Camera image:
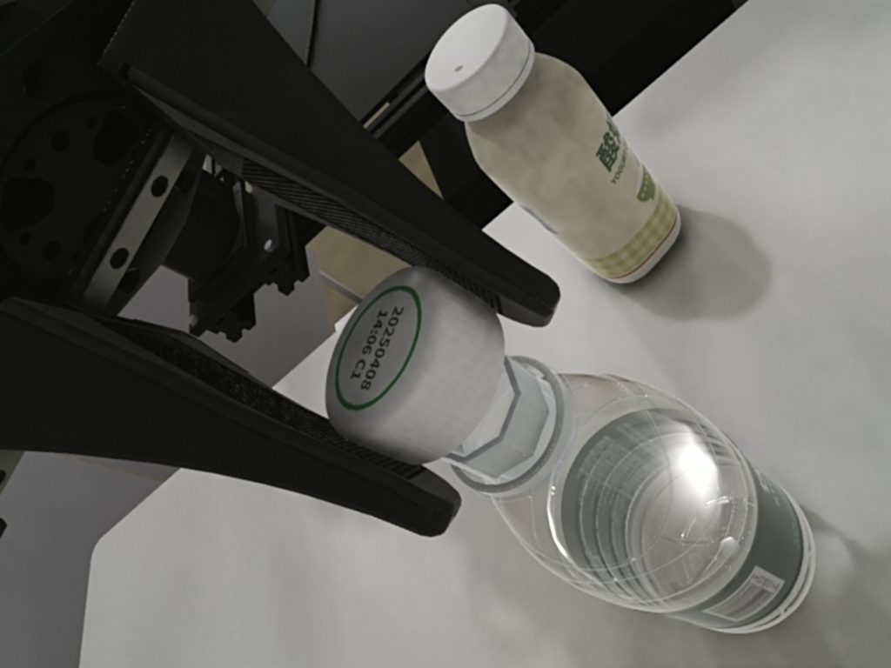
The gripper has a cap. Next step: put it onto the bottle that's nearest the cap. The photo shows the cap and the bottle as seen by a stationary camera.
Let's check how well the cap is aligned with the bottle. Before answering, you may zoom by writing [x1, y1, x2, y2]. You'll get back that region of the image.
[350, 240, 680, 570]
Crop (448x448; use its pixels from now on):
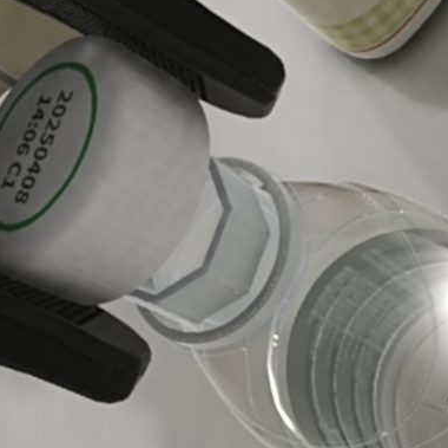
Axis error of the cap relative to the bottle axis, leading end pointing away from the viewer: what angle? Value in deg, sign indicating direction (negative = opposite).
-9
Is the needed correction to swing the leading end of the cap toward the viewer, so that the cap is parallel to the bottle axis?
No
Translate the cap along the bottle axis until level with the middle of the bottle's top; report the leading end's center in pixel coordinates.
(207, 236)
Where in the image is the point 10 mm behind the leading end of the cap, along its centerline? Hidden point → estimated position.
(62, 158)
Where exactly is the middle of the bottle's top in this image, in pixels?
(157, 220)
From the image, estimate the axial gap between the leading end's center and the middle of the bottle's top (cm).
1.9 cm
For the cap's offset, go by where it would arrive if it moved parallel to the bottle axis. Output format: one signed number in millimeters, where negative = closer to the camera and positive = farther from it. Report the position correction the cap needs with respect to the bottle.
10
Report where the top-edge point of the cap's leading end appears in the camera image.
(177, 81)
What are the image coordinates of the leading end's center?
(122, 188)
